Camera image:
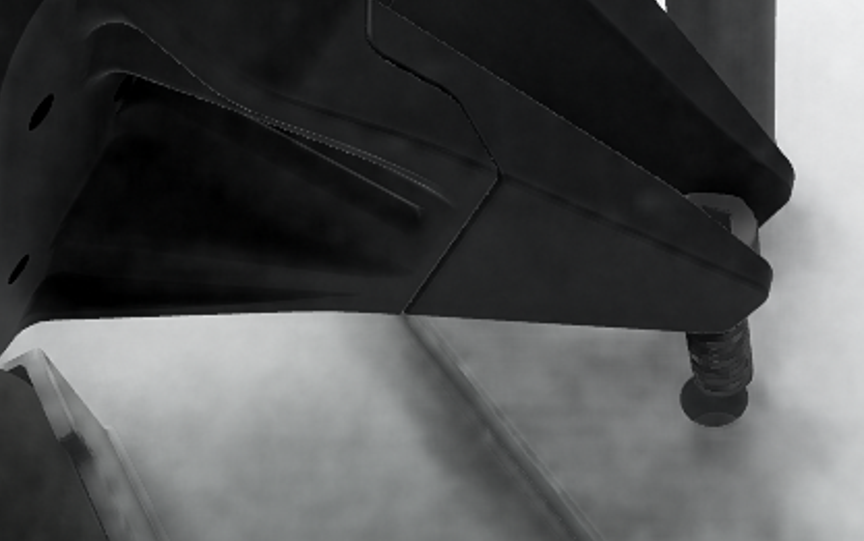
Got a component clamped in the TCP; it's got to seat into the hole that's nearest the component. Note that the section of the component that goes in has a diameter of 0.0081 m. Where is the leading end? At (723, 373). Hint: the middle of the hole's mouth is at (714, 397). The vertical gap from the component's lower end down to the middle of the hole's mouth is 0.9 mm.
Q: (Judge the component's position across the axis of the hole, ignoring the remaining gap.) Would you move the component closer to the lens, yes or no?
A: Yes
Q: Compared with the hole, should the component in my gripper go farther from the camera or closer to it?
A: It should go closer to the camera.
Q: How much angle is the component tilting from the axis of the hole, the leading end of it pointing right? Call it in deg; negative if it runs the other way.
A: 3
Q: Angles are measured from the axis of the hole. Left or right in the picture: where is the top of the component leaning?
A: Left
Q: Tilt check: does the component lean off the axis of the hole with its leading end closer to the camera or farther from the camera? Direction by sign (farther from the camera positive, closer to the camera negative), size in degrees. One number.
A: -1
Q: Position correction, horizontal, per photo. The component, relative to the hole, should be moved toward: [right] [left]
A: Left
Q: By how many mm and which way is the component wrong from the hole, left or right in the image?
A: 1 mm right
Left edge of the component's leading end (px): (692, 376)
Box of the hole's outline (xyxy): [680, 370, 747, 425]
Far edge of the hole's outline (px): (712, 370)
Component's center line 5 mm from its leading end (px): (720, 351)
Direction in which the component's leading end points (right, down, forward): [0.11, 0.68, 0.73]
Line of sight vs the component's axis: 37 degrees
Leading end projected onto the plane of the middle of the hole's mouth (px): (723, 377)
